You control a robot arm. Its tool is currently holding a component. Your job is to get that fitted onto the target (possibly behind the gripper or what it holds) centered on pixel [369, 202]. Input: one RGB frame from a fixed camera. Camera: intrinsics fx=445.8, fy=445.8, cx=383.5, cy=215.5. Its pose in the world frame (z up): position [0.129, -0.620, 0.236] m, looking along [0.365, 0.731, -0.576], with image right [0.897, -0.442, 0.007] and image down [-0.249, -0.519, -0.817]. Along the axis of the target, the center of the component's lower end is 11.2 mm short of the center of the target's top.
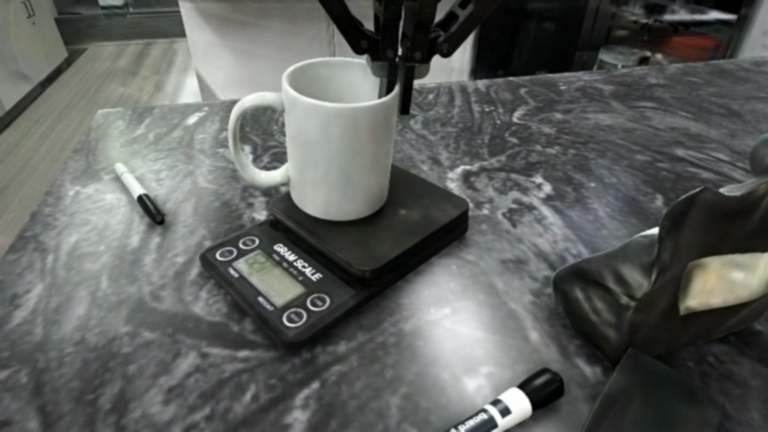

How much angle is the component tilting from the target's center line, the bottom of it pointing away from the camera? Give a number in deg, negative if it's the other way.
5
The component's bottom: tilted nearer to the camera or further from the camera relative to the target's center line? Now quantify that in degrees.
Further, 5 deg
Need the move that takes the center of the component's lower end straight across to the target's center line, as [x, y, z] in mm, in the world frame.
[22.4, -11.0, 0.0]
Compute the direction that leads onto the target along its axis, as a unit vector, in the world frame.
[0.00, 0.00, -1.00]
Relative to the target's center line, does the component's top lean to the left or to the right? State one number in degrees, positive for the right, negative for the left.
4
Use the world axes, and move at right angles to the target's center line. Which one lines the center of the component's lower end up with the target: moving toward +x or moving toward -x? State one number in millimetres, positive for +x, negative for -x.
22.4
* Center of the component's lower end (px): [339, 190]
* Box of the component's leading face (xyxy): [290, 164, 387, 221]
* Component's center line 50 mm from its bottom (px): [340, 137]
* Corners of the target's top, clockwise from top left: [262, 201], [372, 152], [477, 203], [365, 276]
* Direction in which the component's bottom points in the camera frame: [-0.08, 0.77, 0.64]
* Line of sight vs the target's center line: 57 deg
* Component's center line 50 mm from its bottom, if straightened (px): [336, 135]
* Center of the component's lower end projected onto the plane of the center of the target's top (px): [340, 202]
